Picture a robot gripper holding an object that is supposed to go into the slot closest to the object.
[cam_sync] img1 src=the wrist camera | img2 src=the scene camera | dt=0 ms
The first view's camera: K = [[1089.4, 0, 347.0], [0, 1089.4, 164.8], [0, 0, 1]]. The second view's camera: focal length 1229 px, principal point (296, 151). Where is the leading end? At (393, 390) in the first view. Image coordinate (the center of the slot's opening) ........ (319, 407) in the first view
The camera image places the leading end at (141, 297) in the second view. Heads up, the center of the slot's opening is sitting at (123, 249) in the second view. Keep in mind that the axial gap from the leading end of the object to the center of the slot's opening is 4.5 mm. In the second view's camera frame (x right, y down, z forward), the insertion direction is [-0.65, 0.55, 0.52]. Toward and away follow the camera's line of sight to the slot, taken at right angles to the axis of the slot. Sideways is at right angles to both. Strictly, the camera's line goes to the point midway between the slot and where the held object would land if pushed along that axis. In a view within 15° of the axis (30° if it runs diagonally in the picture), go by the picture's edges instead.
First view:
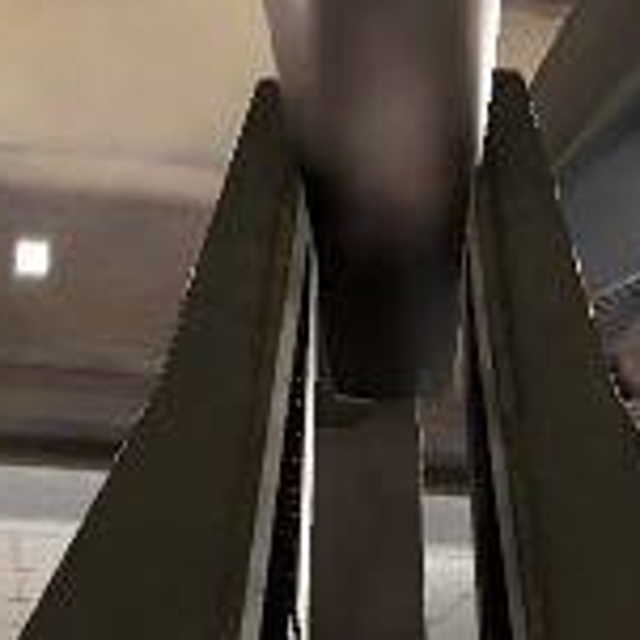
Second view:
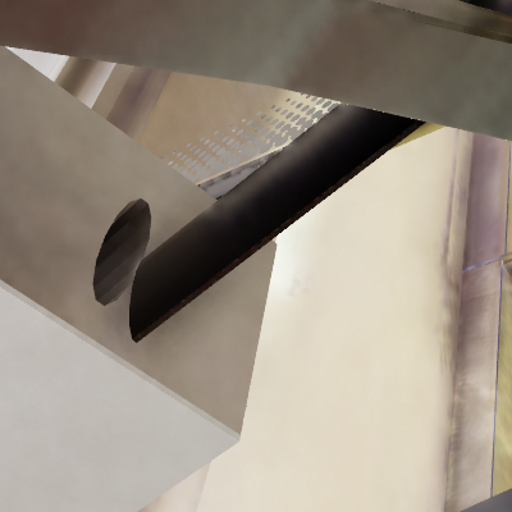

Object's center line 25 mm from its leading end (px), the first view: (391, 326)
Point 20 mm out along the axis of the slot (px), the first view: (346, 383)
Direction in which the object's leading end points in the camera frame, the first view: [0.05, 0.49, 0.87]
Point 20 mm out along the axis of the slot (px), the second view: (230, 154)
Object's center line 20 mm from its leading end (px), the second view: (279, 190)
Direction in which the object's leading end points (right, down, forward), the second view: [-0.76, 0.59, 0.27]
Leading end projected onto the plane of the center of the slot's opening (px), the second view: (117, 317)
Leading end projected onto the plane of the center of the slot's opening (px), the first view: (386, 395)
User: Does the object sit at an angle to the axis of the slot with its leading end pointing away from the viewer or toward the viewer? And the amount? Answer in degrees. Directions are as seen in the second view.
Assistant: 16° toward
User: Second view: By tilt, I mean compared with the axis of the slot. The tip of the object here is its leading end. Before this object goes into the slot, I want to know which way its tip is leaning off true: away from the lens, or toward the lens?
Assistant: Toward the lens
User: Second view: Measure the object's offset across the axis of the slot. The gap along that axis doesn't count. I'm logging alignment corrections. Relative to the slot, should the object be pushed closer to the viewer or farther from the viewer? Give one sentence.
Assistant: It should be pushed farther from the viewer.
